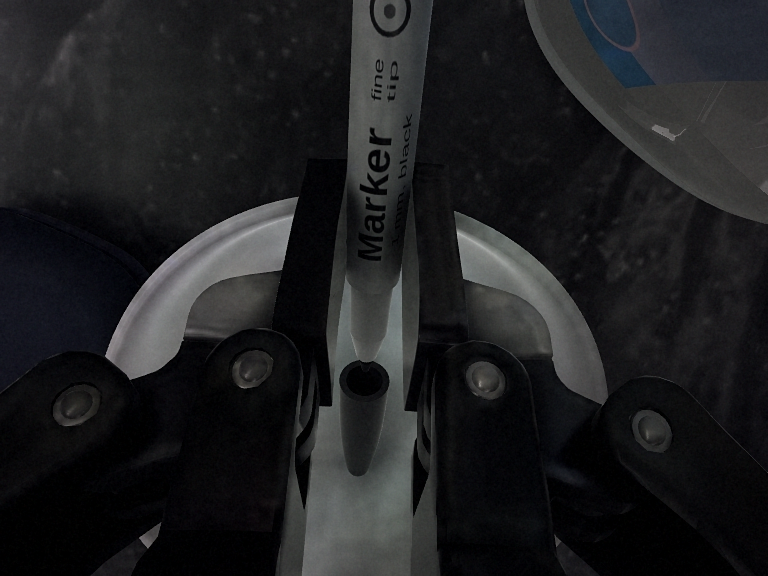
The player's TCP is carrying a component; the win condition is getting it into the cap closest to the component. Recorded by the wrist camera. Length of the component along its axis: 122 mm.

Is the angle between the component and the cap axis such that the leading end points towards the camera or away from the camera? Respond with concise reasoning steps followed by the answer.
If it were straight, the component would be seen about 35° from end-on
It's seen about 33° from end-on
Its tail end leans 35 - 33 = 2° towards the camera, so its leading end points away from the camera
Answer: away
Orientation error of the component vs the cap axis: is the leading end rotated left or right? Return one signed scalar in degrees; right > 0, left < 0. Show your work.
Leading end at (365, 370)
50 mm back along its center line: (376, 215)
If it were straight, that would be at (377, 209)
The difference has a component of 0.2 px left
At about 5.6 px/mm, that's 0.2 / 5.6 = 0.0 mm
Its tail end leans asin(0.0 / 50) = 0° that way
Answer: 0
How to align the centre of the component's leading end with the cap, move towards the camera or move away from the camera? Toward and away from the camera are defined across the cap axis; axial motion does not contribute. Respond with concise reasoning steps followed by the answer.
Leading end at (365, 370), cap at (364, 380)
Gap along the axis ≈ 7.5 mm
Pushed straight in, it lands at (364, 387)
Its miss has a component of 7.5 px towards the camera
Scale that way ≈ 3.31 px/mm
Offset = 7.5 / 3.31 = 2.3 mm
Answer: away
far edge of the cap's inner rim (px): (365, 365)
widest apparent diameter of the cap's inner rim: 37 px
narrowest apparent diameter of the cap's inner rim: 31 px
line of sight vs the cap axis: 34°
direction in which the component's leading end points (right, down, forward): [-0.07, 0.66, 0.75]
